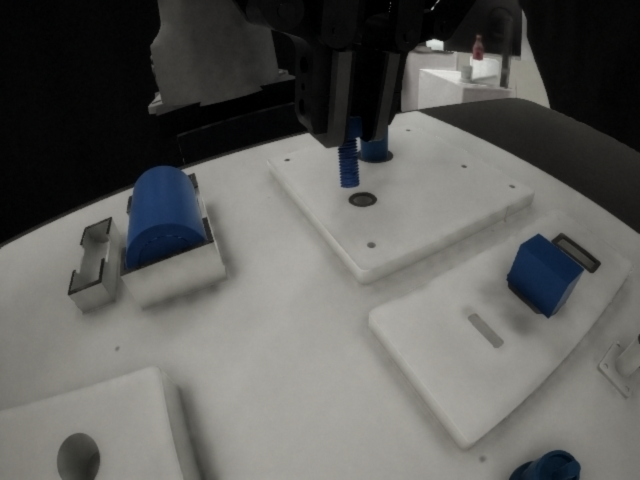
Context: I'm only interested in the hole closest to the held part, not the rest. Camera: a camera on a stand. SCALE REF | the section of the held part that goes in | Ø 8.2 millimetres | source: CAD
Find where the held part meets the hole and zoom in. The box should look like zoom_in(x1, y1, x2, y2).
zoom_in(280, 100, 410, 230)
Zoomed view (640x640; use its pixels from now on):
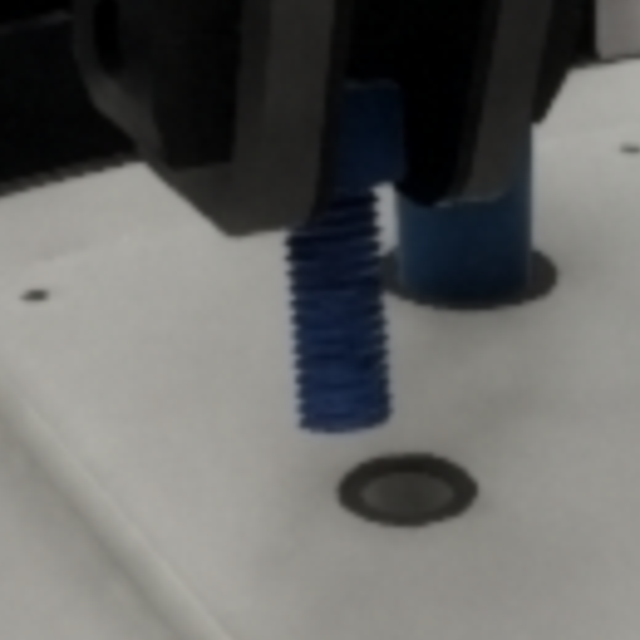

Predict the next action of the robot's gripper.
Tilt the held part's back end 16° nearer to the camera, pivoting on its lower end. Move the held part 5 mm to the right and 7 mm further from the camera. Then guide it straight in.
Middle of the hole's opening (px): (407, 488)
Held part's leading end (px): (345, 422)
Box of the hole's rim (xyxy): [360, 464, 454, 514]
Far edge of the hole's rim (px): (406, 463)
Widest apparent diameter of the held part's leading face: 96 px
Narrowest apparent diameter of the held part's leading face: 23 px
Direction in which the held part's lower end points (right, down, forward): [0.09, 0.92, 0.39]
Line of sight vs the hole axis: 58°
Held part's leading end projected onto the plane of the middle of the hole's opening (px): (349, 531)
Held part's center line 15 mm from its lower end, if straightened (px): (338, 261)
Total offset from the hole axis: 9 mm
